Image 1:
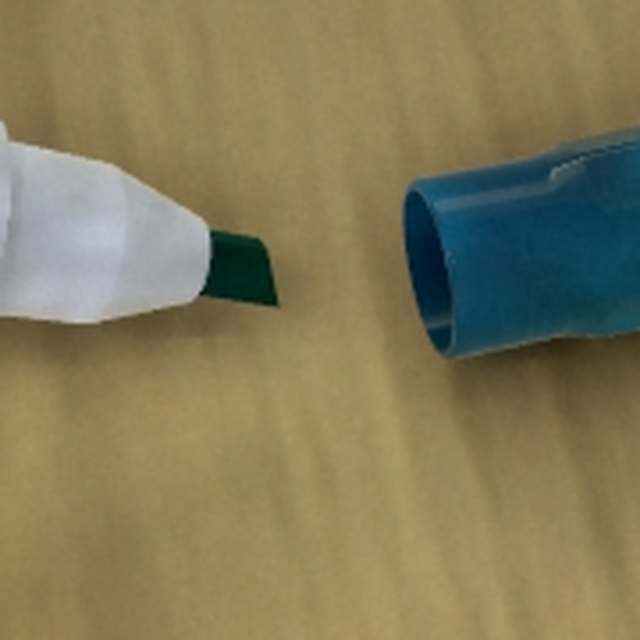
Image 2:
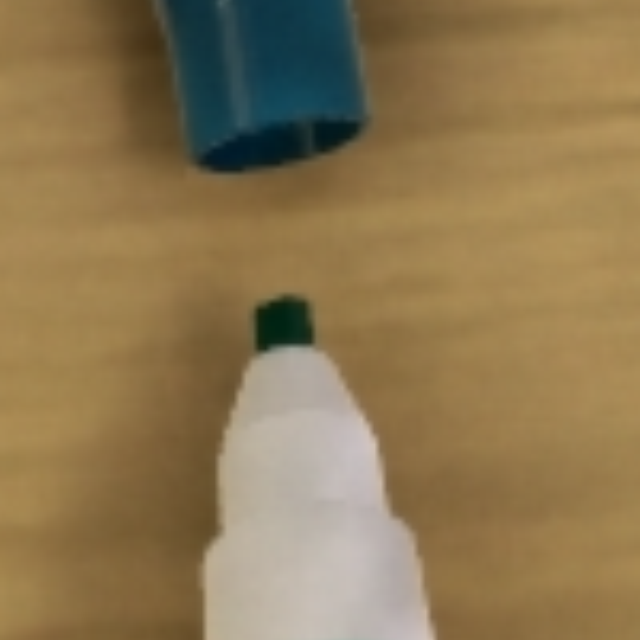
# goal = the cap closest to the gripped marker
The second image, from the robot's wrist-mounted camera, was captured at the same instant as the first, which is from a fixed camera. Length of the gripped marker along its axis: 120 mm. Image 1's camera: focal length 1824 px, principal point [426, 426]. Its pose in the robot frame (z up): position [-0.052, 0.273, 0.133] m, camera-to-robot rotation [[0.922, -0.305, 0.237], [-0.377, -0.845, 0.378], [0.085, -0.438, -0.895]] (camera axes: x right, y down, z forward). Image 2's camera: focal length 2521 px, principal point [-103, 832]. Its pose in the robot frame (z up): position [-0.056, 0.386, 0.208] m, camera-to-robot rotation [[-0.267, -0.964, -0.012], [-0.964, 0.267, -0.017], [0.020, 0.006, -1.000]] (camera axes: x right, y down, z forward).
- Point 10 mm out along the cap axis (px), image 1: [306, 295]
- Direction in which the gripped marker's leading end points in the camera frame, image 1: [0.86, 0.11, 0.50]
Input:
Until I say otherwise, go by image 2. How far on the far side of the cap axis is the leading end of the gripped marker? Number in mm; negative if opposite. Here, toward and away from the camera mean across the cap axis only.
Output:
0
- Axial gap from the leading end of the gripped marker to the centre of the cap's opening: 12 mm
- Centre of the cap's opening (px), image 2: [280, 145]
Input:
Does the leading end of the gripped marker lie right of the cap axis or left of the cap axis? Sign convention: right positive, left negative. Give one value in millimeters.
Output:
-2
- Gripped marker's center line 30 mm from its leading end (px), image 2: [321, 626]
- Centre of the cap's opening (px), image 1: [428, 270]
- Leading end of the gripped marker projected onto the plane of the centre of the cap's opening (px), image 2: [260, 149]
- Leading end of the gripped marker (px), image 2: [285, 295]
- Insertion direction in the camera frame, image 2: [-0.17, -0.99, 0.00]
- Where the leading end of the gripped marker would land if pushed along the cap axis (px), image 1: [422, 257]
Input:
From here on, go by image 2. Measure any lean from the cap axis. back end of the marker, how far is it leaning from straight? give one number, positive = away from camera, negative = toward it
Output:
-26°
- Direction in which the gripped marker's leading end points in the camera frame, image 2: [-0.02, -0.91, 0.42]
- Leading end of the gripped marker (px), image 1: [279, 285]
